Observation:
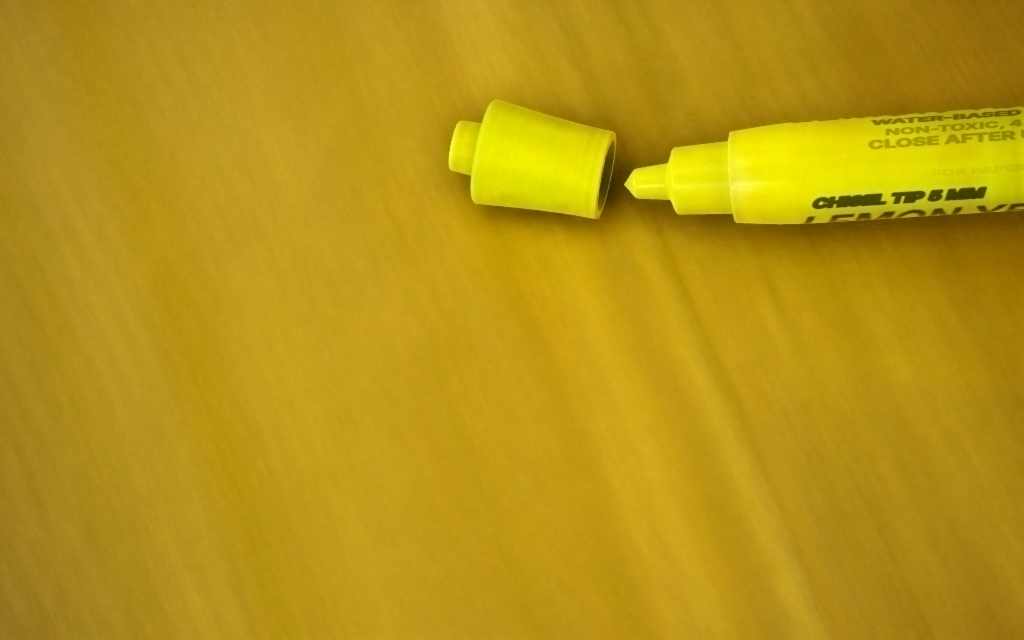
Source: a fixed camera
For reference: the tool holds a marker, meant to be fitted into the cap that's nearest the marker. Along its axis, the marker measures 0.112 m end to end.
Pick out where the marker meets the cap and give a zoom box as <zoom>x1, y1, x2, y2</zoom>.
<zoom>560, 70, 790, 300</zoom>
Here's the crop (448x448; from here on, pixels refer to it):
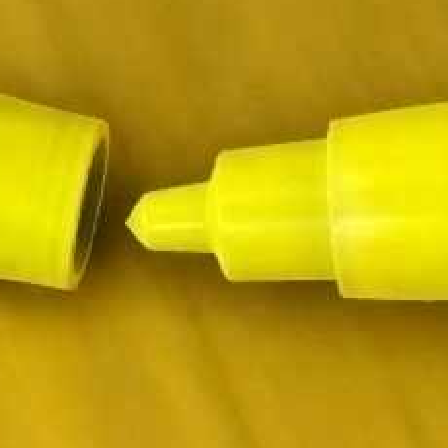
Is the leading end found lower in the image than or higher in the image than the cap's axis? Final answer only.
Lower
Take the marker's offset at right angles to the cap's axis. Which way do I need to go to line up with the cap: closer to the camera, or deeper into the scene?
Deeper into the scene.
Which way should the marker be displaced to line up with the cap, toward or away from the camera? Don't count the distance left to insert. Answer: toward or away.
away
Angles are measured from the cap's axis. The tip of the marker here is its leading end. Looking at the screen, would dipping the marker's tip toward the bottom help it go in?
No
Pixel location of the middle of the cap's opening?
(89, 205)
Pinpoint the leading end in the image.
(124, 223)
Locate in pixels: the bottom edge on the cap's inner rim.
(75, 275)
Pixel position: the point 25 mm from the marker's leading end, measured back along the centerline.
(402, 204)
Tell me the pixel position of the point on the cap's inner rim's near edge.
(81, 204)
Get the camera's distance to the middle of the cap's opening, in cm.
62.4 cm
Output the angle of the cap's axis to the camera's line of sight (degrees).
83°
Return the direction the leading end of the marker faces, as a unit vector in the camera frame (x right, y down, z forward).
[-0.99, 0.06, 0.16]
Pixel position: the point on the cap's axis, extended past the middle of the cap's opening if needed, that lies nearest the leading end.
(131, 214)
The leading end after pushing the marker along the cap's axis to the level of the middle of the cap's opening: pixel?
(82, 214)
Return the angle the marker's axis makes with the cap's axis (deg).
15°
